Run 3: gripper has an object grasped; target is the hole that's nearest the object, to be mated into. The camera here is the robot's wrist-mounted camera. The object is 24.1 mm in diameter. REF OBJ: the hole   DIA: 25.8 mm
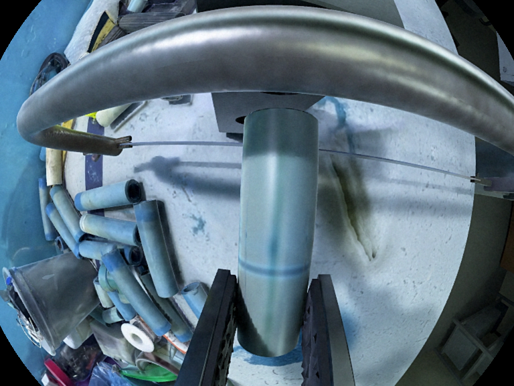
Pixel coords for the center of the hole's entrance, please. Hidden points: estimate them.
(280, 81)
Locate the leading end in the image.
(281, 121)
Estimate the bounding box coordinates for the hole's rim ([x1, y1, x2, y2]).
[243, 62, 318, 95]
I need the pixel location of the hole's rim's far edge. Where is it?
(280, 95)
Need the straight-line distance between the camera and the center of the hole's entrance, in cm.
7.2 cm
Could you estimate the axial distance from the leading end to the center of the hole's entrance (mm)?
14.6
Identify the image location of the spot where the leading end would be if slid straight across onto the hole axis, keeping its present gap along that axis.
(280, 121)
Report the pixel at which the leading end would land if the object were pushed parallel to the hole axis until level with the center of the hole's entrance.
(282, 81)
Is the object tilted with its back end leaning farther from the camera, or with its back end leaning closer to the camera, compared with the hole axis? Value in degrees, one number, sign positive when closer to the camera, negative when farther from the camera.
4.8
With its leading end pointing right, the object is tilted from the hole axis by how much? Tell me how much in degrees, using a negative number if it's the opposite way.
-0.1
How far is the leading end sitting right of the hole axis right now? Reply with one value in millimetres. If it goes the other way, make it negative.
0.4
